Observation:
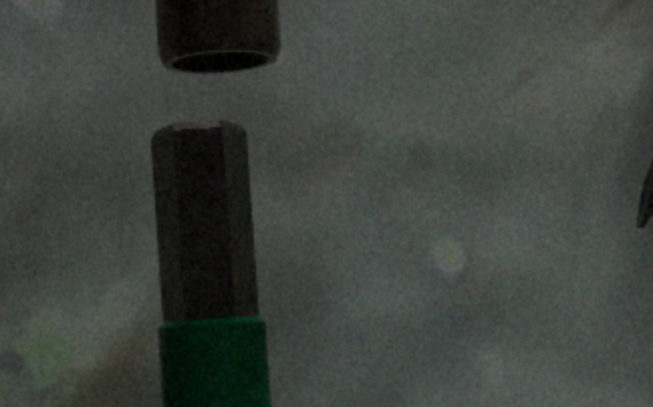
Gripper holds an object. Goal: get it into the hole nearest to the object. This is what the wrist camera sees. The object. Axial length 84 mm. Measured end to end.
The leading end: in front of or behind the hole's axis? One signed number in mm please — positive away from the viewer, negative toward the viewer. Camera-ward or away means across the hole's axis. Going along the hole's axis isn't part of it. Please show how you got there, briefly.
Leading end at (197, 127), hole at (220, 62)
Gap along the axis ≈ 7.2 mm
Pushed straight in, it lands at (193, 52)
Its miss has a component of 11.0 px toward the viewer
Scale that way ≈ 2.07 px/mm
Offset = 11.0 / 2.07 = 5.3 mm
Answer: -5.3

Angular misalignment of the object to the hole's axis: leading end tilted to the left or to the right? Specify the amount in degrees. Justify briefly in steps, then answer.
Leading end at (197, 127)
20 mm back along its center line: (212, 335)
If it were straight, that would be at (209, 335)
The difference has a component of 2.9 px to the right
At about 10.47 px/mm, that's 2.9 / 10.47 = 0.3 mm
Its back end leans asin(0.3 / 20) = 1° that way, so its leading end points to the left
Answer: Left, 1°

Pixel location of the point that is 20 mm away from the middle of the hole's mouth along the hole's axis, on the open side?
(231, 260)

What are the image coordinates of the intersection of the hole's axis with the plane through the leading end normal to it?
(224, 133)
